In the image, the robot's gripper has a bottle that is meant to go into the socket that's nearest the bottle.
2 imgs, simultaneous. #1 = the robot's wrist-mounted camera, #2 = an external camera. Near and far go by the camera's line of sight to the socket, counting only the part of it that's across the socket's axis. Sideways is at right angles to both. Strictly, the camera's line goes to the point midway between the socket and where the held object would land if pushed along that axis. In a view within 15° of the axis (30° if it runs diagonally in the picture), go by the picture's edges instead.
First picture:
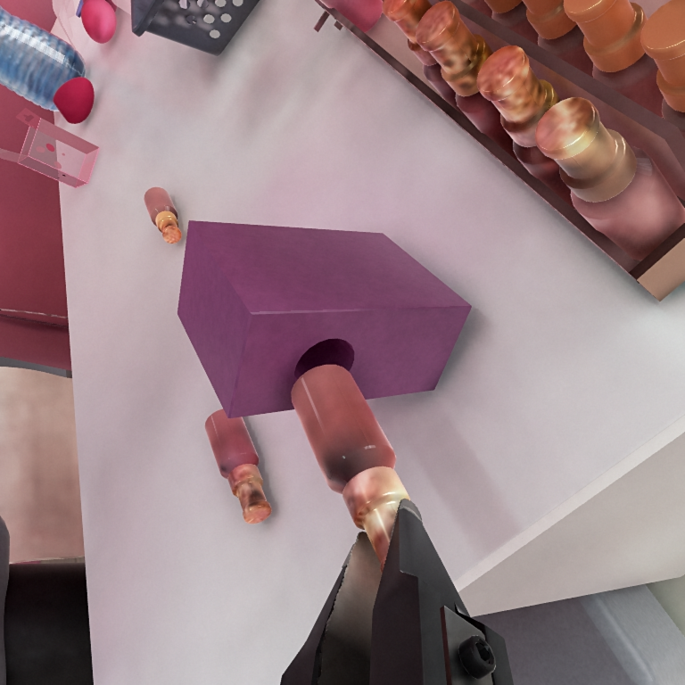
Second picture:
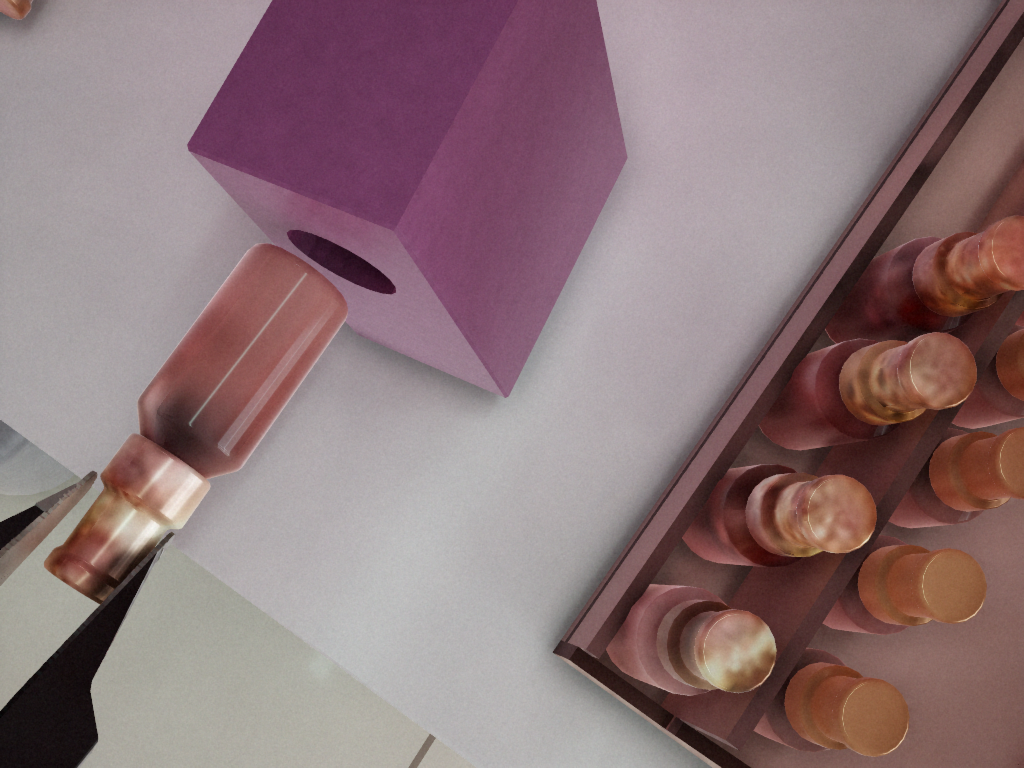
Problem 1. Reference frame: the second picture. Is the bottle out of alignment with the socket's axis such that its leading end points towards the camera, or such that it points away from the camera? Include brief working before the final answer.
If it were straight, the bottle would be seen about 79° from end-on
It's seen about 76° from end-on
Its rear end leans 79 - 76 = 3° towards the camera, so its leading end points away from the camera
Final answer: Away
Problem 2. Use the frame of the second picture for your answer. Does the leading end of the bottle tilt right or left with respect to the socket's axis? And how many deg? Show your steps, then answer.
Leading end at (304, 274)
50 mm back along its center line: (113, 538)
If it were straight, that would be at (149, 557)
The difference has a component of 39.9 px left
At about 6.8 px/mm, that's 39.9 / 6.8 = 5.9 mm
Its rear end leans asin(5.9 / 50) = 7° that way, so its leading end points right
Final answer: 7° right
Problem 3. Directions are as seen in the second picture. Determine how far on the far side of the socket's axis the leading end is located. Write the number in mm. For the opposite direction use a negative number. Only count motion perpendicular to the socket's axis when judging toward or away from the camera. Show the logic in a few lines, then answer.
The second picture: leading end at (304, 274), socket at (341, 262)
The first picture: leading end at (319, 385), socket at (325, 365)
Let g be the gap along the axis, d the offset away from the second picture's camera, and s the offset to the right in the second picture
s ≈ -4.3 mm
In the second picture it looks 4.6 mm out along the axis: 0.98 g + 0.22 d = 4.6
In the first picture it looks 3.6 mm out along the axis: 0.74 g + 0.63 d - 0.21 s = 3.6
Solving: g = 5.1 mm, d = -1.7 mm
Final answer: -1.7
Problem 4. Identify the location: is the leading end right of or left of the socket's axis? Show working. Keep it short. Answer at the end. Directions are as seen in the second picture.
Leading end at (304, 274), socket at (341, 262)
Gap along the axis ≈ 5.1 mm
Pushed straight in, it lands at (319, 247)
Its miss has a component of 26.8 px left
Scale that way ≈ 6.26 px/mm
Offset = 26.8 / 6.26 = 4.3 mm
Final answer: Left
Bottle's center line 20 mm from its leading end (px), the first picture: (345, 436)
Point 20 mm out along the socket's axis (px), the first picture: (357, 409)
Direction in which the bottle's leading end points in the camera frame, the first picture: [-0.36, -0.63, 0.68]
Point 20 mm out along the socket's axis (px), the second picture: (283, 369)
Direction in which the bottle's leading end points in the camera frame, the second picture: [0.52, -0.81, 0.26]
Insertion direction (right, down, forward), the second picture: [0.44, -0.88, 0.20]
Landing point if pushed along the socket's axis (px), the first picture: (312, 374)
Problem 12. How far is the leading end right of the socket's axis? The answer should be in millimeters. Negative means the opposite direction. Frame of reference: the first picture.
-4.6
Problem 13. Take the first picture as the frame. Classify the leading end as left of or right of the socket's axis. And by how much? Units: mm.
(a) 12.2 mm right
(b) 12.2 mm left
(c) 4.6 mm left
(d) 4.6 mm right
c
